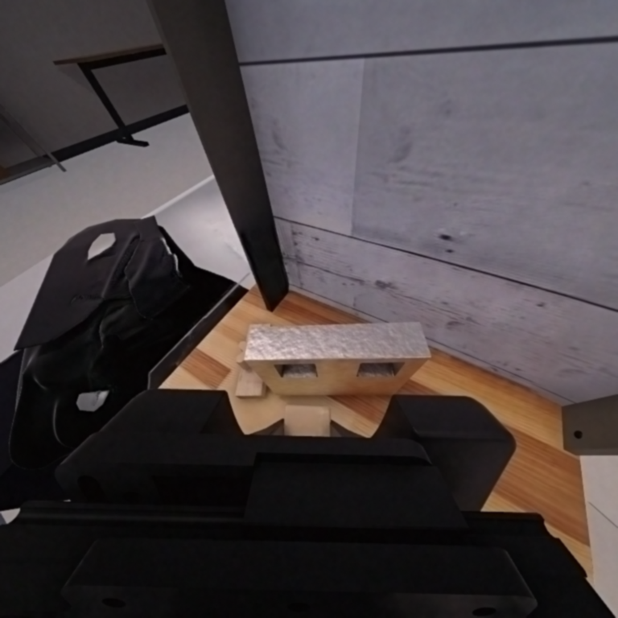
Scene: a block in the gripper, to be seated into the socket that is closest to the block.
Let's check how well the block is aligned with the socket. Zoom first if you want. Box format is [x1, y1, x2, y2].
[230, 340, 350, 460]
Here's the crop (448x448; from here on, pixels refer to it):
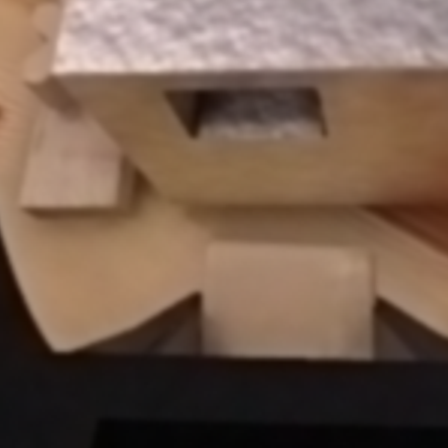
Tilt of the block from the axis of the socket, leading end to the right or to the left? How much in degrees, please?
0°
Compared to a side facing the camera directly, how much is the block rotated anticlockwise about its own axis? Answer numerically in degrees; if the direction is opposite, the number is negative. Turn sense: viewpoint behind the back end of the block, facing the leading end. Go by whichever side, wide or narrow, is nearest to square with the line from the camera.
-6
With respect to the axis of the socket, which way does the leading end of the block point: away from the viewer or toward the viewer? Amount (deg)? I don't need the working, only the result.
Away, 1°
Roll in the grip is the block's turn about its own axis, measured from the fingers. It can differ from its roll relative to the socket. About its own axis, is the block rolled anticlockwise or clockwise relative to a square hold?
Clockwise
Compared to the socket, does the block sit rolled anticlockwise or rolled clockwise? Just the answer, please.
Clockwise
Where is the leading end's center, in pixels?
(284, 258)
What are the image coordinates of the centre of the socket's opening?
(249, 115)
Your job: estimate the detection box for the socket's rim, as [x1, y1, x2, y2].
[160, 87, 327, 138]
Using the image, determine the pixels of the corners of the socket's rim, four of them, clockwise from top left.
(160, 89), (318, 87), (327, 137), (191, 138)
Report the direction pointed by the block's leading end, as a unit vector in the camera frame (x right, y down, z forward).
[0.02, -0.81, 0.59]
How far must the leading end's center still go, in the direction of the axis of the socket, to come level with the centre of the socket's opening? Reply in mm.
27.9 mm
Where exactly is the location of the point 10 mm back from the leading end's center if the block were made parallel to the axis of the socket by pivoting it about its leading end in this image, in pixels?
(282, 317)
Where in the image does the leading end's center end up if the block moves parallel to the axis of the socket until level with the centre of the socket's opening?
(287, 115)
